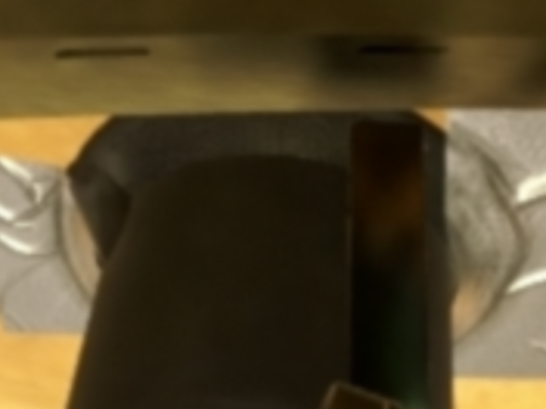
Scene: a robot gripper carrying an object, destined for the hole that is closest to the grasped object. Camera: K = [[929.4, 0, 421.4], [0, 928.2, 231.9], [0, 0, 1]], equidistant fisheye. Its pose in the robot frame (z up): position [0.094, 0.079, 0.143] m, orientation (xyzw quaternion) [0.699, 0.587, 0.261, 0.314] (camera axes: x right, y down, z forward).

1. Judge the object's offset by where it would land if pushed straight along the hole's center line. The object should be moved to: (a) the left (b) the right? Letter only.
b

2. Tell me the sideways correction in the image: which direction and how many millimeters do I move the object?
Right, 2.3 mm

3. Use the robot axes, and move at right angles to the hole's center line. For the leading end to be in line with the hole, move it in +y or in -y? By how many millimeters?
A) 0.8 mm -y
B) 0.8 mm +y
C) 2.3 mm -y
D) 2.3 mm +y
D

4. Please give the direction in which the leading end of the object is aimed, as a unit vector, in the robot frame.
[-0.56, 0.06, -0.83]

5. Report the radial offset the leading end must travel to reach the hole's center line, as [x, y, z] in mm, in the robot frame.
[0.2, 2.3, 0.0]

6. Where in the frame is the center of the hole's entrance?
[403, 50]

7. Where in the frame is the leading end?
[386, 121]

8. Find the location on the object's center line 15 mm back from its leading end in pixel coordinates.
[390, 258]

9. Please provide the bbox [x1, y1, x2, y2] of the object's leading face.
[349, 118, 422, 123]

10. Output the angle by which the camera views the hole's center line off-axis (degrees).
76

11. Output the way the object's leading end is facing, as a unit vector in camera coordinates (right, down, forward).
[-0.03, -0.99, 0.13]

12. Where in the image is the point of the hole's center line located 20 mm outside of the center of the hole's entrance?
[413, 231]

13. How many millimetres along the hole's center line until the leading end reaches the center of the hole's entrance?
7.8 mm

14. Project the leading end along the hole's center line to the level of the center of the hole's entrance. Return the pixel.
[383, 51]
